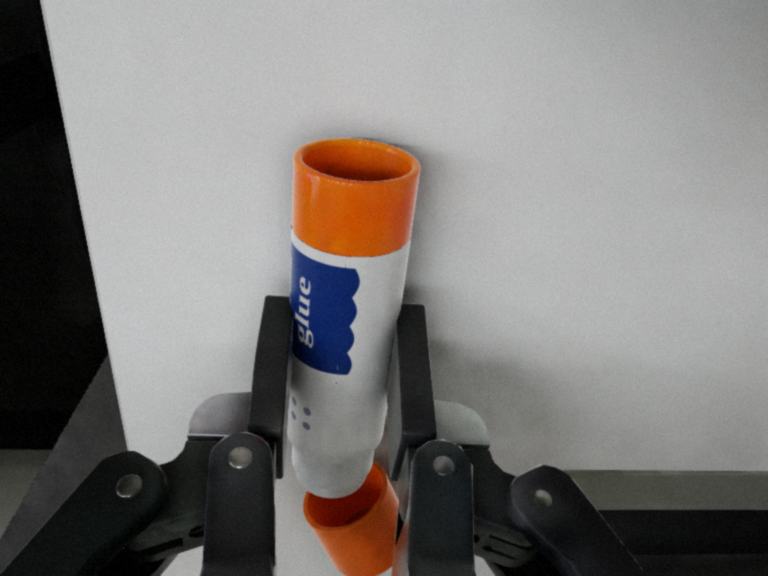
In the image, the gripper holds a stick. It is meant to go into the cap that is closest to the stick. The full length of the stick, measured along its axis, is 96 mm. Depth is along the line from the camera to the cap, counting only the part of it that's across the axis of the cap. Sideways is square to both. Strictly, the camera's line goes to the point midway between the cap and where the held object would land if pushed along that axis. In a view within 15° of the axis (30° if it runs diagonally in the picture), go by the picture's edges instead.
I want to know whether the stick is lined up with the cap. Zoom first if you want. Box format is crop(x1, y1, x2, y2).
crop(90, 216, 450, 576)
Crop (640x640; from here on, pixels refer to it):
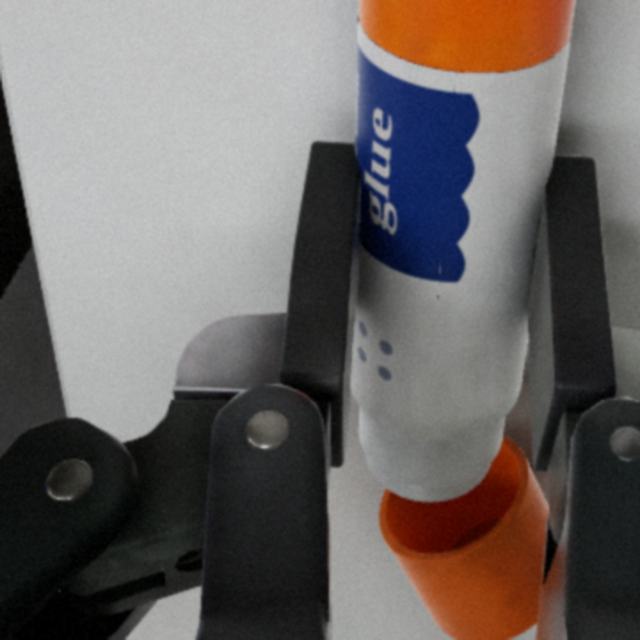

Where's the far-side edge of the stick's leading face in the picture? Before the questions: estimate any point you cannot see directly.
[410, 403]

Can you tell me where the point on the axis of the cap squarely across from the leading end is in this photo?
[429, 449]

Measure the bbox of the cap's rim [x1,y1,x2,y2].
[385, 435, 520, 553]

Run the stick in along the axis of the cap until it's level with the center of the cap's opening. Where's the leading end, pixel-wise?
[452, 491]

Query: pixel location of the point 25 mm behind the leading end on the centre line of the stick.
[439, 337]

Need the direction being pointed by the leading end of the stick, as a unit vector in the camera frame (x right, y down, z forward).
[-0.10, 0.84, 0.53]

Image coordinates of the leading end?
[429, 449]

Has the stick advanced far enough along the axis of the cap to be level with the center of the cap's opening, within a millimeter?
no

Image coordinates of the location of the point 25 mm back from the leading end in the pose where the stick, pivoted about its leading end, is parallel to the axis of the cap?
[370, 340]

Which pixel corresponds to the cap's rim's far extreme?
[429, 448]

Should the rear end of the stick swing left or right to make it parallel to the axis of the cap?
left

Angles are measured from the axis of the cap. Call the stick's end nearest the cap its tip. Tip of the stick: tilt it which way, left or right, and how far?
22° to the right

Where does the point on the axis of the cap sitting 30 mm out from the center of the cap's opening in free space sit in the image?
[385, 366]

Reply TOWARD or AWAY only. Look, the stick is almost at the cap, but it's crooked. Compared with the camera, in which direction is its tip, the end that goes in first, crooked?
AWAY
